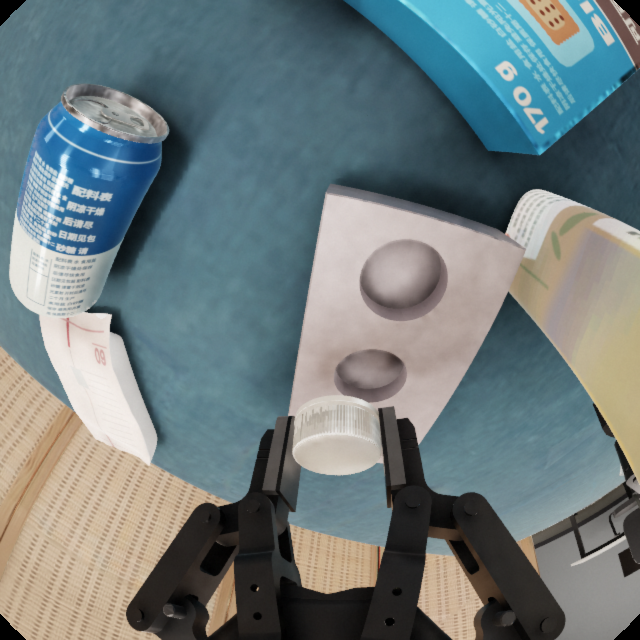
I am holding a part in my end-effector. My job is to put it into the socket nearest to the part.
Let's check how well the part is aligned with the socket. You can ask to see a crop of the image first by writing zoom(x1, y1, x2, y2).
zoom(260, 290, 470, 500)
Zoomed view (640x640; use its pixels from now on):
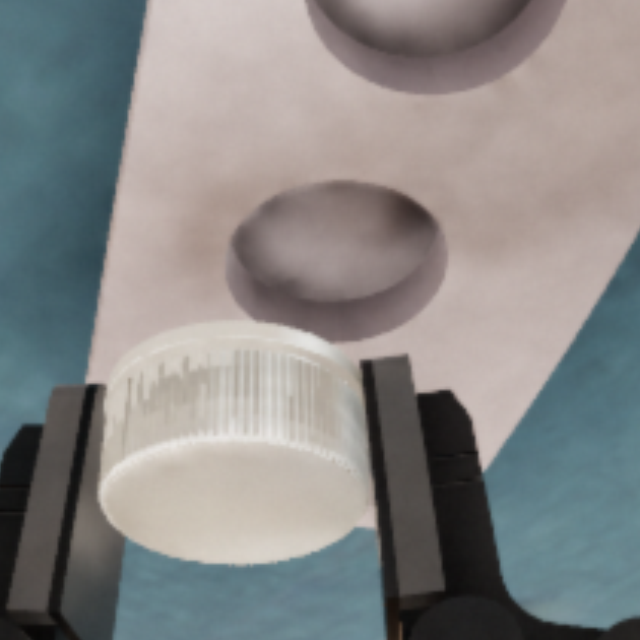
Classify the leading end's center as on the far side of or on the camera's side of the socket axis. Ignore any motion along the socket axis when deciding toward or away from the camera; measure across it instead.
camera's side
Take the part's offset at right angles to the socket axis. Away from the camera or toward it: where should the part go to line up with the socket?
Away from it
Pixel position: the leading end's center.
[236, 402]
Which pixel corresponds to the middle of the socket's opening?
[336, 268]
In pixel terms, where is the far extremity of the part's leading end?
[240, 468]
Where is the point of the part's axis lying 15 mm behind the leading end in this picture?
[233, 493]
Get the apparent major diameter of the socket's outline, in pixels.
223 px
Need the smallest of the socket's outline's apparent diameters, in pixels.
161 px
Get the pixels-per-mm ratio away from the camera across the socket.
4.3
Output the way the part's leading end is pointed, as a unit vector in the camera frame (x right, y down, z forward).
[0.06, -0.58, 0.81]
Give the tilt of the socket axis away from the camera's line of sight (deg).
44°
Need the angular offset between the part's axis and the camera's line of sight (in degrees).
55°
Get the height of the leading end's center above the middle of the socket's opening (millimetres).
30 mm
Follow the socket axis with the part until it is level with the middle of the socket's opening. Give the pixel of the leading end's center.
[244, 257]
